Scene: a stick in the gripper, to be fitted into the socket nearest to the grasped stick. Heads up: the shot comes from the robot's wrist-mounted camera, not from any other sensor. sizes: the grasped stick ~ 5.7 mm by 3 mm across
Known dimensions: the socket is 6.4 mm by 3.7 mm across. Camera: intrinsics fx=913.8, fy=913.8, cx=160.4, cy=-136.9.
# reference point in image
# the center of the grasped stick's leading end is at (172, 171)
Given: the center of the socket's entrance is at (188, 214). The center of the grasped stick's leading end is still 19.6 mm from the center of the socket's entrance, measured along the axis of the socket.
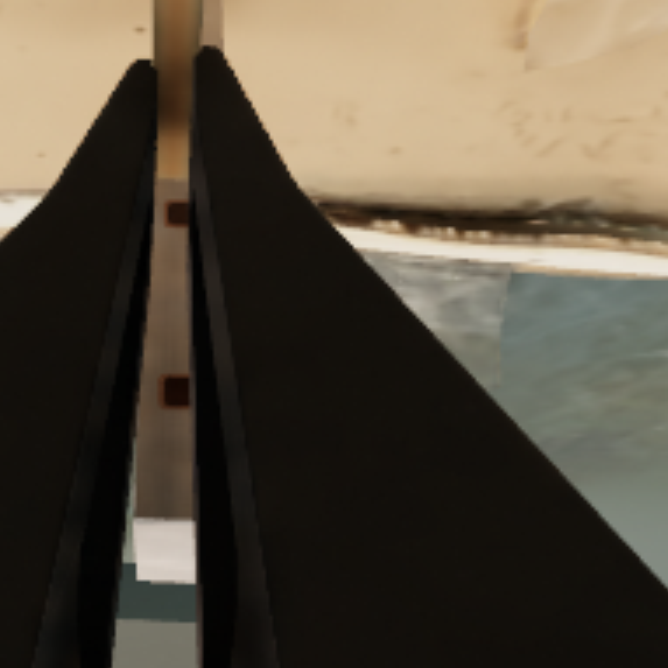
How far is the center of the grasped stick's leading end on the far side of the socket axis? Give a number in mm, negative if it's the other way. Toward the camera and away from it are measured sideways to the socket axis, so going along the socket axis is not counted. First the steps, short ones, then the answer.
Leading end at (172, 171), socket at (188, 214)
Gap along the axis ≈ 19.6 mm
Pushed straight in, it lands at (171, 242)
Its miss has a component of 29.0 px to the near side
Scale that way ≈ 6.23 px/mm
Offset = 29.0 / 6.23 = 4.7 mm
Answer: -4.7
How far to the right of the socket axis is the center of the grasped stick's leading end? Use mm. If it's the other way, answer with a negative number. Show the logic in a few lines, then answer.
Leading end at (172, 171), socket at (188, 214)
Gap along the axis ≈ 19.6 mm
Pushed straight in, it lands at (171, 242)
Its miss has a component of 16.3 px left
Scale that way ≈ 6.56 px/mm
Offset = 16.3 / 6.56 = 2.5 mm
Answer: -2.5
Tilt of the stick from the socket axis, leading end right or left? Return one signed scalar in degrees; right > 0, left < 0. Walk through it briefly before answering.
Leading end at (172, 171)
30 mm back along its center line: (176, 33)
If it were straight, that would be at (174, 29)
The difference has a component of 2.9 px right
At about 8.68 px/mm, that's 2.9 / 8.68 = 0.3 mm
Its back end leans asin(0.3 / 30) = 1° that way, so its leading end points left
Answer: -1
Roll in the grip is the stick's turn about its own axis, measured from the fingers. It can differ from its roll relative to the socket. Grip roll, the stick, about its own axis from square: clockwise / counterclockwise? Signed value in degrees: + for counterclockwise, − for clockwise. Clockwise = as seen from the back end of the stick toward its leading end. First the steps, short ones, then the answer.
Across its leading end, its midline runs from (151, 170) to (193, 171)
Square in the fingers, that would run from (151, 170) to (193, 172)
So it's rolled about 1° counterclockwise
Answer: 1
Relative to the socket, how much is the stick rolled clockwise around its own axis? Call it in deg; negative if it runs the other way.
0
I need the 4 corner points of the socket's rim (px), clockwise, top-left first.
(168, 202), (209, 203), (209, 226), (167, 224)
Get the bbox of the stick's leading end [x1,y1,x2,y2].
[151, 160, 193, 182]
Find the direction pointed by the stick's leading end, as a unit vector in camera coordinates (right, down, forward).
[-0.01, 0.75, 0.66]
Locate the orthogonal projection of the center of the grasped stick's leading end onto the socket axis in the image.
(191, 142)
